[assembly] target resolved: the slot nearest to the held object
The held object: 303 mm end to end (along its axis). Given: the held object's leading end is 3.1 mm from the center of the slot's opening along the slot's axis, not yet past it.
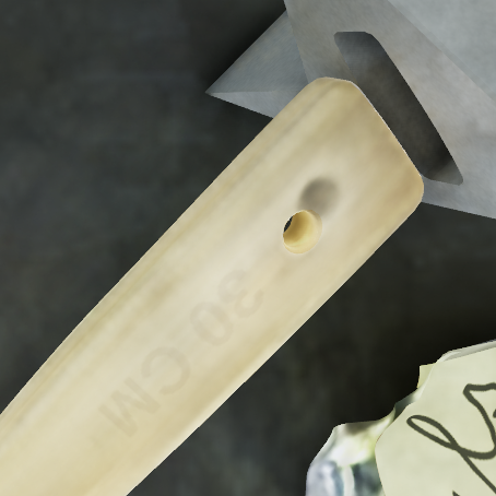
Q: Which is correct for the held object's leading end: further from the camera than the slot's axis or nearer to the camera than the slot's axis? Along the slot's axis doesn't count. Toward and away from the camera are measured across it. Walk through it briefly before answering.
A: Leading end at [380, 128], slot at [399, 110]
Gap along the axis ≈ 3.1 mm
Pushed straight in, it lands at [395, 113]
Its miss has a component of 4.5 px further from the camera
Scale that way ≈ 2.94 px/mm
Offset = 4.5 / 2.94 = 1.5 mm
=> Further
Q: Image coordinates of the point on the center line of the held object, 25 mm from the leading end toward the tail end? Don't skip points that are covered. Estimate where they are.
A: [260, 250]
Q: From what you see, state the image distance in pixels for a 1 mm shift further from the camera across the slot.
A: 3.0
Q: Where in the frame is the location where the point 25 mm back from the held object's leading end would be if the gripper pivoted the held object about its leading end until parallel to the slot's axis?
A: [260, 247]
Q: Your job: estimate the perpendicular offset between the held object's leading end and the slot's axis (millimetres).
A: 1.5 mm
